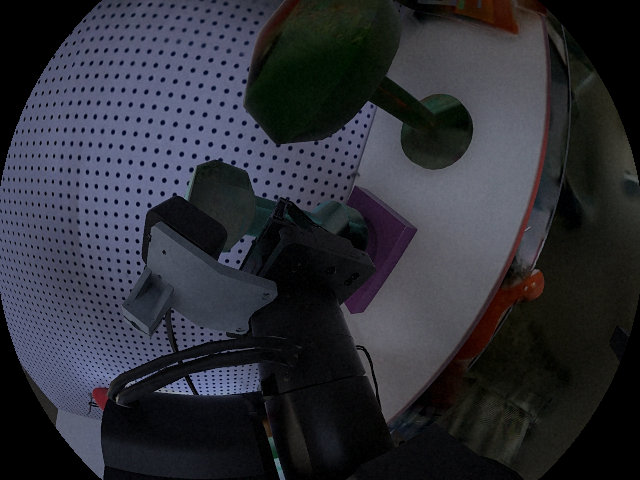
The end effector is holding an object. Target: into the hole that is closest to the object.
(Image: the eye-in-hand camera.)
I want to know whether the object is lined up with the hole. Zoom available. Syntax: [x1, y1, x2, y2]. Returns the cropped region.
[160, 120, 420, 380]
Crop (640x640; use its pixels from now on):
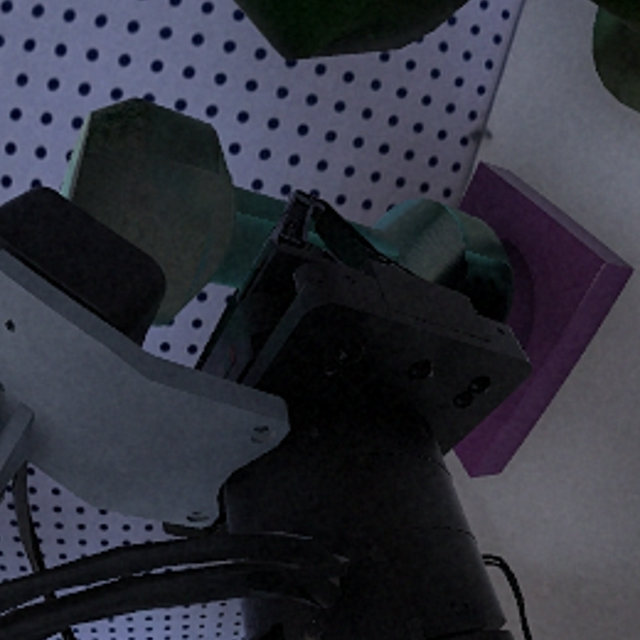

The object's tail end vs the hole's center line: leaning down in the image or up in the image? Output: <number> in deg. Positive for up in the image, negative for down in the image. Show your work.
Leading end at (462, 294)
50 mm back along its center line: (385, 275)
If it were straight, that would be at (374, 284)
The difference has a component of 9.6 px up in the image
At about 2.28 px/mm, that's 9.6 / 2.28 = 4.2 mm
Its tail end leans asin(4.2 / 50) = 5° that way, so its leading end points down in the image
Answer: 5

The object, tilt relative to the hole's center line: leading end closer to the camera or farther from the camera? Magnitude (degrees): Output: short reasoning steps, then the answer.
Leading end at (462, 294)
50 mm back along its center line: (385, 275)
If it were straight, that would be at (374, 284)
The difference has a component of 8.7 px closer to the camera
At about 1.12 px/mm, that's 8.7 / 1.12 = 7.8 mm
Its tail end leans asin(7.8 / 50) = 9° that way, so its leading end points farther from the camera
Answer: 9° farther
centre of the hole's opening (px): (480, 309)
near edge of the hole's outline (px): (534, 316)
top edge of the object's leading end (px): (473, 230)
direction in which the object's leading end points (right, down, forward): [0.75, 0.17, 0.64]
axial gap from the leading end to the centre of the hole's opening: 12.9 mm
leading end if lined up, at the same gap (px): (460, 307)
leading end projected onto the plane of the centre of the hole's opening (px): (482, 297)
